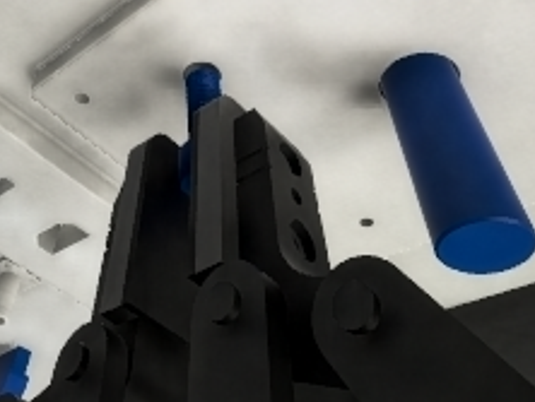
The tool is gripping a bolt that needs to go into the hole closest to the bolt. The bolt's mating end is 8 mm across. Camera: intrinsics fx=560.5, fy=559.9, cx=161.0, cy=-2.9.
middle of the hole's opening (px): (201, 76)
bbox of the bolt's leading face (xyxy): [185, 67, 219, 90]
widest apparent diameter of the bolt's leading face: 34 px
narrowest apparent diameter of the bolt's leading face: 23 px
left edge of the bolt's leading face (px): (185, 79)
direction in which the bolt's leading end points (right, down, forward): [-0.01, -0.64, 0.77]
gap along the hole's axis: 0.9 mm
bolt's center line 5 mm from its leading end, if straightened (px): (201, 94)
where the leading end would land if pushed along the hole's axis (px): (202, 76)

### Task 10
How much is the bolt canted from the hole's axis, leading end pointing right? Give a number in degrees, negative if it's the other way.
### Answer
-7

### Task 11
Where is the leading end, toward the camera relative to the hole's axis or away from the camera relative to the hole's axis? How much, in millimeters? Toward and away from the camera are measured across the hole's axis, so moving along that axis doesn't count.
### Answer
0.1 mm away
